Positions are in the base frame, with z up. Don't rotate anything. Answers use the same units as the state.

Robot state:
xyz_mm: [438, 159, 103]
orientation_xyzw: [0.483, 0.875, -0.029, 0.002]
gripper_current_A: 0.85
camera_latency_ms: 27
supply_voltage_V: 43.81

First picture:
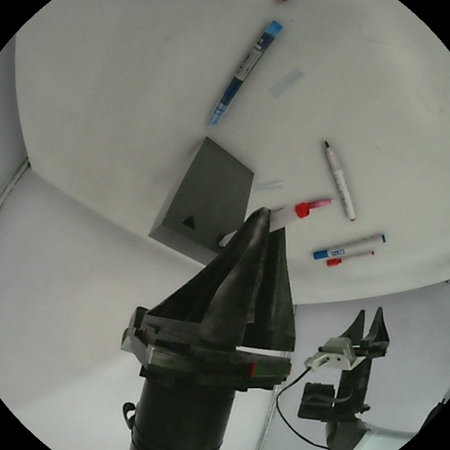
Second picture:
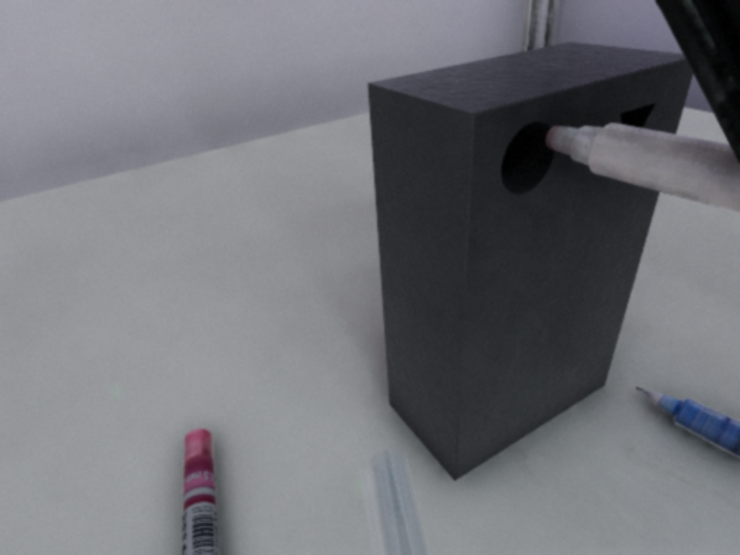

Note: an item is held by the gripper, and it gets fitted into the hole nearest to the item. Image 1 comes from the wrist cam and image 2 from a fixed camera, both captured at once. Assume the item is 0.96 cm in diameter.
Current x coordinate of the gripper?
438

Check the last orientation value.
[0.483, 0.875, -0.029, 0.002]
